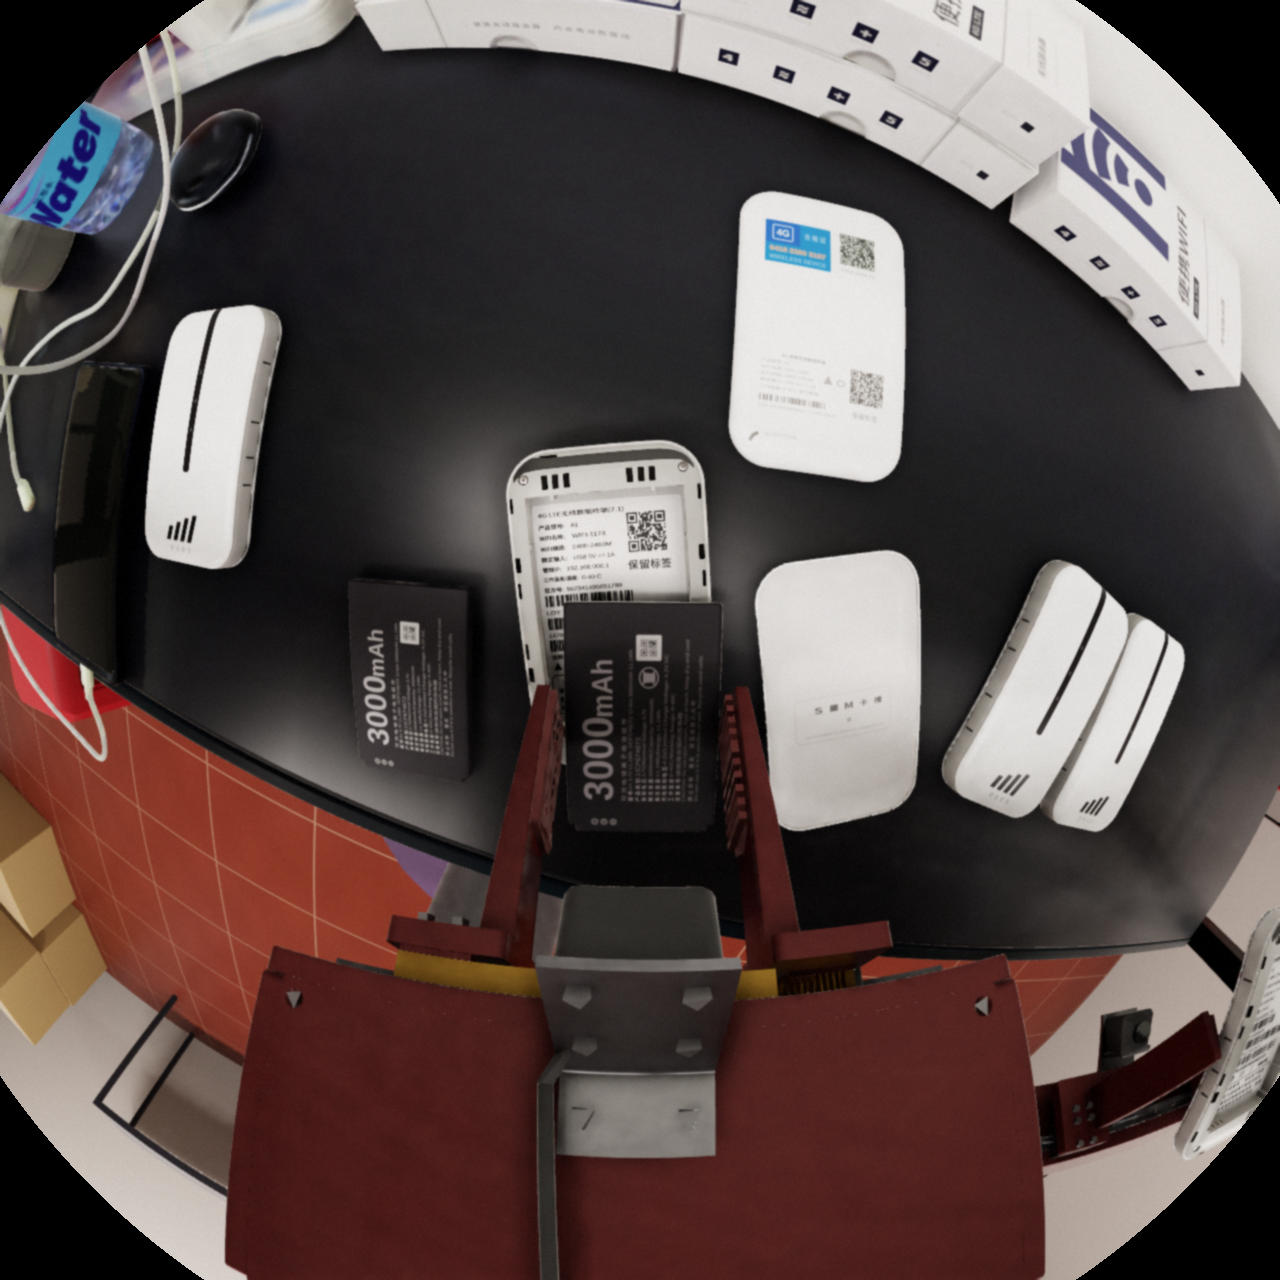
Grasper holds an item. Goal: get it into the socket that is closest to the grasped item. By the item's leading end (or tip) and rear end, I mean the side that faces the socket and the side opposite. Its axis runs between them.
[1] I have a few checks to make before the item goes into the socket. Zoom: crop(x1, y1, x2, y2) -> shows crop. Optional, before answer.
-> crop(450, 470, 1080, 1100)
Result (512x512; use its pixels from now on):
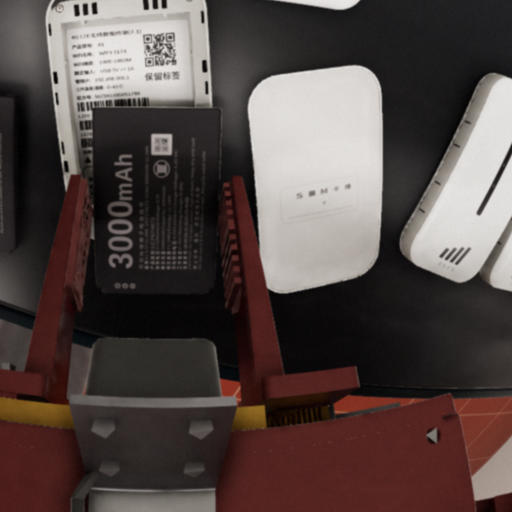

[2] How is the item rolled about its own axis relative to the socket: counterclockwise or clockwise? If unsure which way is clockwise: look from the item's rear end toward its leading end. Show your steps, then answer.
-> Across its leading end, its midline runs from (95, 201) to (216, 202)
Matched to the socket, that would run from (95, 206) to (216, 197)
So it's rolled about 5° clockwise
Final answer: clockwise

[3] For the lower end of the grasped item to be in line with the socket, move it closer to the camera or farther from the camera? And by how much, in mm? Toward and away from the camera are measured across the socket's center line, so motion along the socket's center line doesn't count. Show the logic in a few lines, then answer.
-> Leading end at (156, 202), socket at (132, 116)
Gap along the axis ≈ 5.5 mm
Pushed straight in, it lands at (156, 196)
Its miss has a component of 77.9 px farther from the camera
Scale that way ≈ 2.41 px/mm
Offset = 77.9 / 2.41 = 32.3 mm
Final answer: closer, 32.3 mm

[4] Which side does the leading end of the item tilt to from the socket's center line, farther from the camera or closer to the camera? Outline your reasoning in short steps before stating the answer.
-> If it were straight, the item would be seen about 23° from end-on
It's seen about 16° from end-on
Its rear end leans 23 - 16 = 7° closer to the camera, so its leading end points farther from the camera
Final answer: farther

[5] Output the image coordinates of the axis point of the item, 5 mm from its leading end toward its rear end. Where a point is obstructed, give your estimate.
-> (156, 205)

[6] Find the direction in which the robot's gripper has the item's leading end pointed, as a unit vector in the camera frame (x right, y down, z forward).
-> [0.00, -0.12, 0.99]

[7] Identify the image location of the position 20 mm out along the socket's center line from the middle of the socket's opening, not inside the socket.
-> (129, 128)
